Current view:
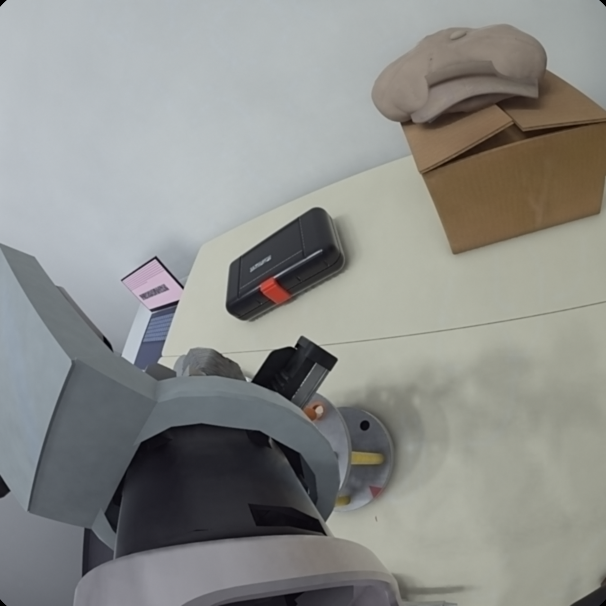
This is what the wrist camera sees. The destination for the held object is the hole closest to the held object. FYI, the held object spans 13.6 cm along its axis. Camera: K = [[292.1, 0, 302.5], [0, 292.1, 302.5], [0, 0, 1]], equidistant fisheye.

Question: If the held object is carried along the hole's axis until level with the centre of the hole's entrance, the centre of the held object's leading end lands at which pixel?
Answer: (316, 416)

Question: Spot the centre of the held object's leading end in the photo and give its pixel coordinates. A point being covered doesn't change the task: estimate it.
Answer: (312, 415)

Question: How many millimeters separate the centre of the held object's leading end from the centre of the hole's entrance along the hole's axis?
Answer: 6.2 mm

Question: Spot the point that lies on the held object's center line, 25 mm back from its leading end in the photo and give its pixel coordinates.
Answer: (296, 410)

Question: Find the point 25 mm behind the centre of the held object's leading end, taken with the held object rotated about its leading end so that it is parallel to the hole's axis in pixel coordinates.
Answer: (295, 410)

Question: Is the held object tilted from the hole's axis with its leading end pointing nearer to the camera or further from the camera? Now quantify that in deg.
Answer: 1° further

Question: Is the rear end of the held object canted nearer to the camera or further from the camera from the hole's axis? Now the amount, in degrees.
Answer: 1° nearer

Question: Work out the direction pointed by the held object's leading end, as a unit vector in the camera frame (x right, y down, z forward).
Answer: [0.57, 0.46, 0.68]

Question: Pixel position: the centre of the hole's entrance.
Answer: (316, 411)

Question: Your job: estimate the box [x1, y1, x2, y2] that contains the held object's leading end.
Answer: [308, 410, 317, 421]
